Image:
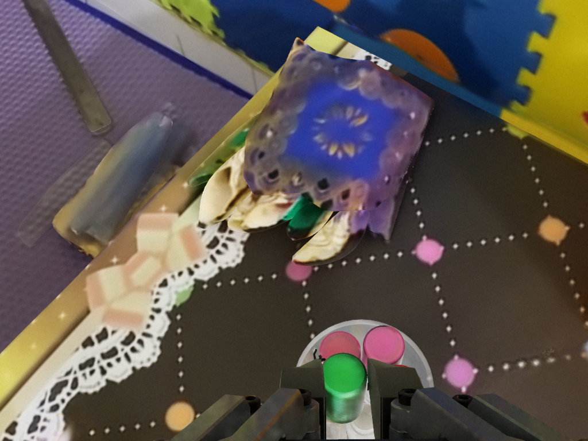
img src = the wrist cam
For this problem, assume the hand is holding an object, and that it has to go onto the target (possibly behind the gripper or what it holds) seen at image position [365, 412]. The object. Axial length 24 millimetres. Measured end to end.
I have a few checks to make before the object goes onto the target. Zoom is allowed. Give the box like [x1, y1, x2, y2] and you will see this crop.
[280, 341, 380, 441]
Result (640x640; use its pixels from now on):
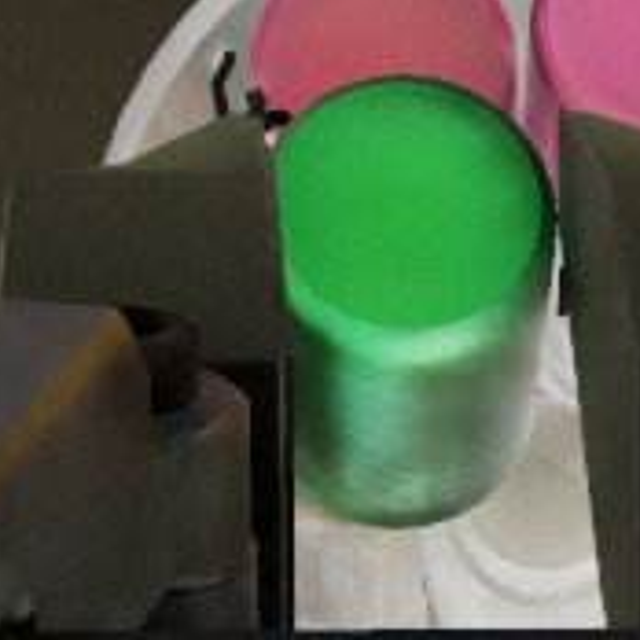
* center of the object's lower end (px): (392,391)
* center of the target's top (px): (544,455)
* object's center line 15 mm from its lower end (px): (400,274)
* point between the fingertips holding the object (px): (395,160)
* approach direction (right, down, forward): [0.08, 0.48, 0.87]
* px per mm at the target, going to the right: 16.5
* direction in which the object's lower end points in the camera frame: [0.03, 0.64, 0.77]
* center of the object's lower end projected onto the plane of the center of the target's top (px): (398,457)
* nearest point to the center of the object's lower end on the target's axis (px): (547,389)
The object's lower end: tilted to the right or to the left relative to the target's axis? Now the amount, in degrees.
3 degrees left
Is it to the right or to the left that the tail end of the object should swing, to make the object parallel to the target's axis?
left
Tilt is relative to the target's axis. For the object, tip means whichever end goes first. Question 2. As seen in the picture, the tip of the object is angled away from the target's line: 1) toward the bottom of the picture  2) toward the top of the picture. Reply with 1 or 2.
1
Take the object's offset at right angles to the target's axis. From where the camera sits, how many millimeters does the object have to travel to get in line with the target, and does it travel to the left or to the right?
8.9 mm, to the right
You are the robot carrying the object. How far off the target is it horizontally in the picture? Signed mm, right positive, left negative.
-8.9 mm
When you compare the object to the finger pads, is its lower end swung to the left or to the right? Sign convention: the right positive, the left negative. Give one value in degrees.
0
